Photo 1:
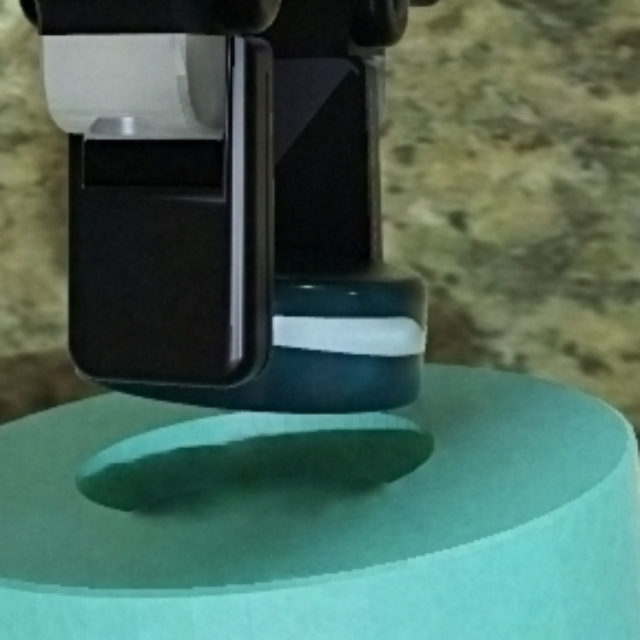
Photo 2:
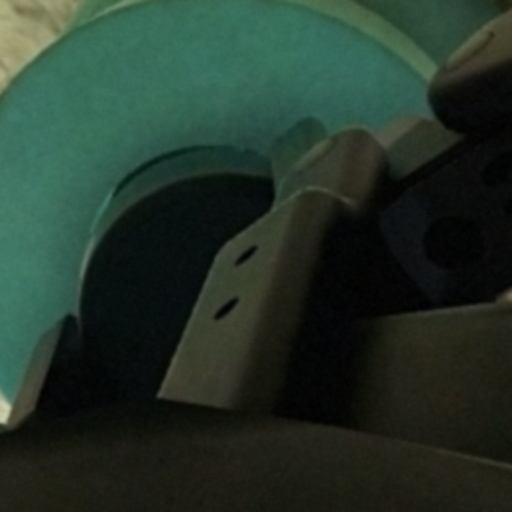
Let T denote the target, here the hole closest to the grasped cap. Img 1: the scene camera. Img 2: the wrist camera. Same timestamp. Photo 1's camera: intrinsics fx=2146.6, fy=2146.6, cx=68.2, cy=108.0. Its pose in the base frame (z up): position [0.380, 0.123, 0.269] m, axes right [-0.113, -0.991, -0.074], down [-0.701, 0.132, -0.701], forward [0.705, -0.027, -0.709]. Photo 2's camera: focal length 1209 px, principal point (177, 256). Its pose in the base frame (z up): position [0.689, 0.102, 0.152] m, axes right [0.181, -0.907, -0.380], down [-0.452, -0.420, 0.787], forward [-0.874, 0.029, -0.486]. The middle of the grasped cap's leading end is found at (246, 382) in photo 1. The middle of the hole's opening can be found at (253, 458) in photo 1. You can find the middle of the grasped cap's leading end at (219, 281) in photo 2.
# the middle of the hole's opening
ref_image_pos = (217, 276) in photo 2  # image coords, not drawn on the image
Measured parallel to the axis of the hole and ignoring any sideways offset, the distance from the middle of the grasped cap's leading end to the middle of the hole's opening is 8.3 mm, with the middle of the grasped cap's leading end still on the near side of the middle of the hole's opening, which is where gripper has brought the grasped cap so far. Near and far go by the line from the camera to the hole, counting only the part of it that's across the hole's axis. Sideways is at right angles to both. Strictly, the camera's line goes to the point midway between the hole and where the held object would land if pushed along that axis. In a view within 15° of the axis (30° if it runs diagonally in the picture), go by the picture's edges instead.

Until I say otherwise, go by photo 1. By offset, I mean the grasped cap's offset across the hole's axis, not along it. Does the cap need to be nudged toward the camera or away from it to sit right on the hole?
Toward it

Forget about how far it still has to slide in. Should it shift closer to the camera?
Yes

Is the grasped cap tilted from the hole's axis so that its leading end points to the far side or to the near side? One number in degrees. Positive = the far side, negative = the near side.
-5.2

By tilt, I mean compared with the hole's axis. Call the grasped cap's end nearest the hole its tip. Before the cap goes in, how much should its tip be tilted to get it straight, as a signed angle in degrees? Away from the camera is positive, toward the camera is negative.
+5.2°

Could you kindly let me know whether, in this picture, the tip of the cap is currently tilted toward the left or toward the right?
The tip is tilted toward the left.

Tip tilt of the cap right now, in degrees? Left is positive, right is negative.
+10.7°
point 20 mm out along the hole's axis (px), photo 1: (232, 290)
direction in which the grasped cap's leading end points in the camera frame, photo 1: [-0.06, 1.00, 0.03]
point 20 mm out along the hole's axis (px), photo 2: (195, 326)
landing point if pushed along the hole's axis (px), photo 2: (227, 262)
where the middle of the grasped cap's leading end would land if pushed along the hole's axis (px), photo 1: (254, 451)
